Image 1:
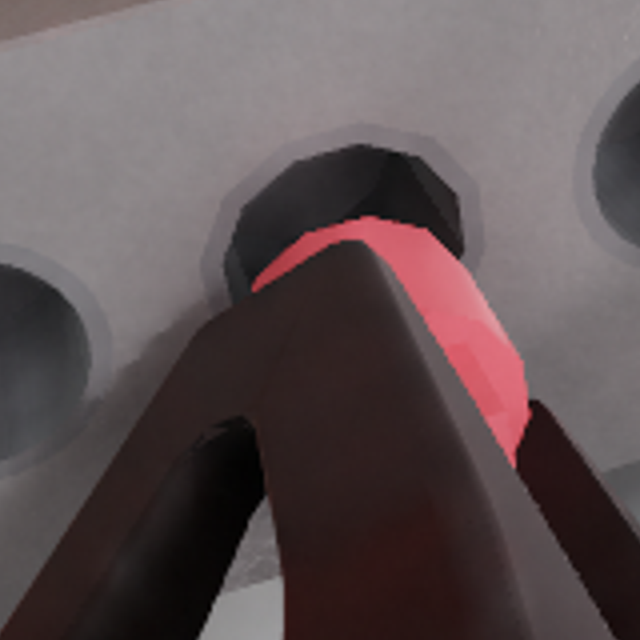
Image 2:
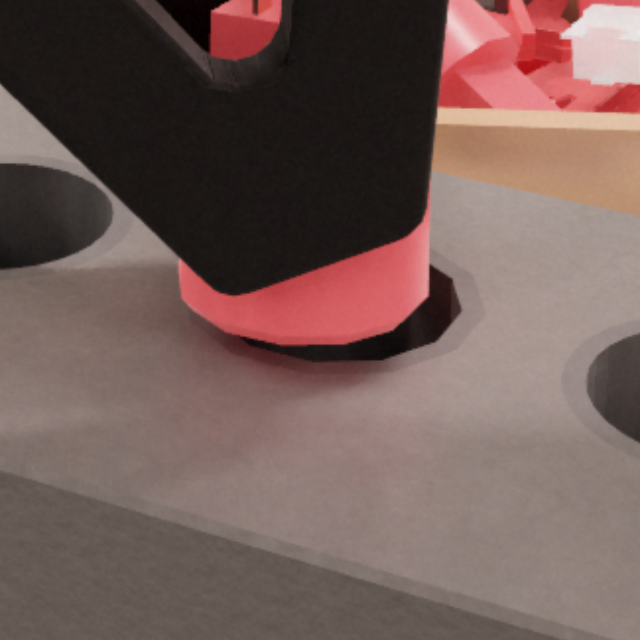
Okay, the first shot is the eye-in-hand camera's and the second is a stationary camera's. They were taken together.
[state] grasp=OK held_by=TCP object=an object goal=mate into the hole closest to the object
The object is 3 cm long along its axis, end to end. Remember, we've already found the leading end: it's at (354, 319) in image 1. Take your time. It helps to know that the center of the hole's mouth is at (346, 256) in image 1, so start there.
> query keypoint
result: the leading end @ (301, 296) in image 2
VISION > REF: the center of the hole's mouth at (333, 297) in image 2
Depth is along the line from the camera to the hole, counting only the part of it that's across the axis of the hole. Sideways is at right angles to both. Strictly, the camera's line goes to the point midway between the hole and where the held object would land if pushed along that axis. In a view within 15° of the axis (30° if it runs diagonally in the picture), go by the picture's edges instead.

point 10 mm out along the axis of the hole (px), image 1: (387, 334)
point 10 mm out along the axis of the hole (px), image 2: (336, 171)
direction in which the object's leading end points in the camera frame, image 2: [0.00, 0.96, 0.28]
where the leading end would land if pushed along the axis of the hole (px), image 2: (301, 321)
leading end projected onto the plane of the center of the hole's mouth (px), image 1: (347, 305)

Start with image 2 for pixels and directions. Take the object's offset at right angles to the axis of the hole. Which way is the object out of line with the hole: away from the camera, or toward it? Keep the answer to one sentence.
It is out of line toward the camera.

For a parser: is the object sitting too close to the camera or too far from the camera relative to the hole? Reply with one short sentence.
It is too close to the camera.

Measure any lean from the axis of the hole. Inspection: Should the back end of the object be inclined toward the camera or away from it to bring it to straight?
The back end should be inclined 5° toward the camera.

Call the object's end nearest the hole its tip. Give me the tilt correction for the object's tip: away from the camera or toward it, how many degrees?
Away from the camera, 5°

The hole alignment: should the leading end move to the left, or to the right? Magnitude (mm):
2.3 mm right

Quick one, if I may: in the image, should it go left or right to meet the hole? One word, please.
right
